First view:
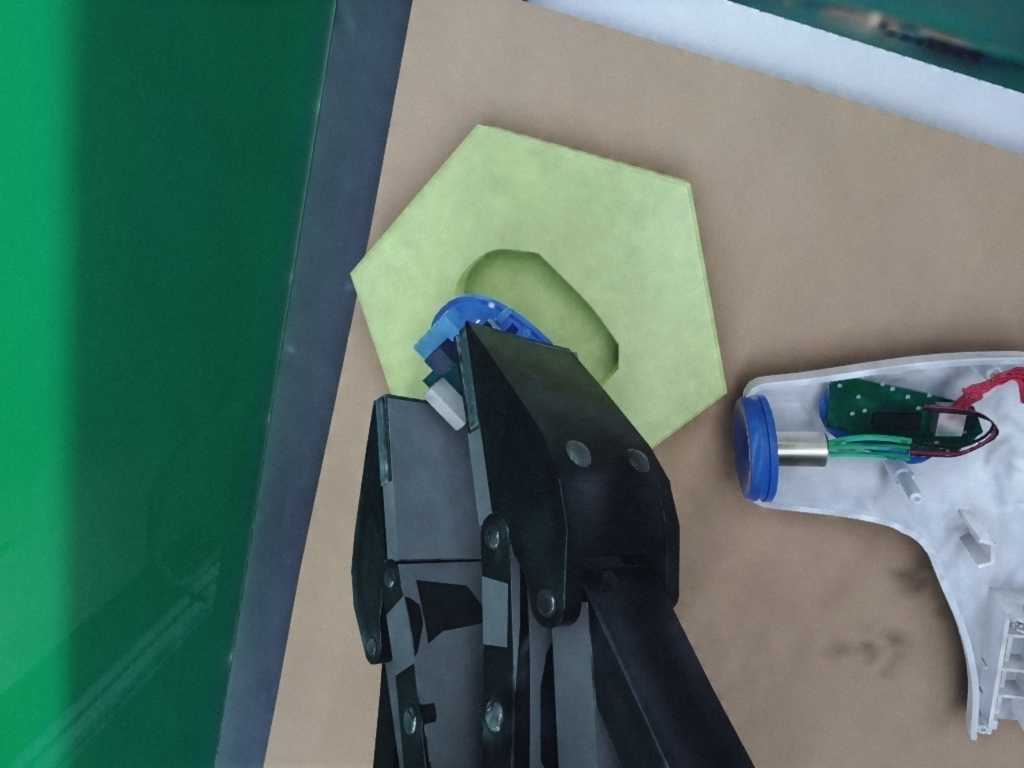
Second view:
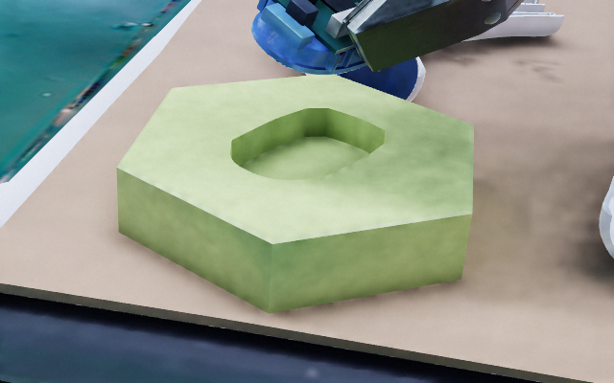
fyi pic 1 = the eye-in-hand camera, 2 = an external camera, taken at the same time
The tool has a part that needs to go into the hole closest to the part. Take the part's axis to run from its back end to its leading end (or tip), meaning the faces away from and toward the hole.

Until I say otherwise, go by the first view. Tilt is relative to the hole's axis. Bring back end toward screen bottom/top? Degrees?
Toward screen top, 15°
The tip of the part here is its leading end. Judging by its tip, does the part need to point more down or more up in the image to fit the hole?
down
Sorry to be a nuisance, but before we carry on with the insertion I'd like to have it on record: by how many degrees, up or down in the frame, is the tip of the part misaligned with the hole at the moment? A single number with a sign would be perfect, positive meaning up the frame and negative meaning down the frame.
+15°
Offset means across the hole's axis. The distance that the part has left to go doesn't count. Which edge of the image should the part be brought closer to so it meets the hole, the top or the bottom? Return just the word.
top
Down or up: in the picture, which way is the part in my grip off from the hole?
down
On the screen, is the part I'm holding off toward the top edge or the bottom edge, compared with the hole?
bottom
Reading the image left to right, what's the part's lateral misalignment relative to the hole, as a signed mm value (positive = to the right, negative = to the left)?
+3 mm
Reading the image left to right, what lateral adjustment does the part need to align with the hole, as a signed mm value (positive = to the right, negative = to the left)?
-3 mm
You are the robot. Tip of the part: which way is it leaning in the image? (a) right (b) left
a
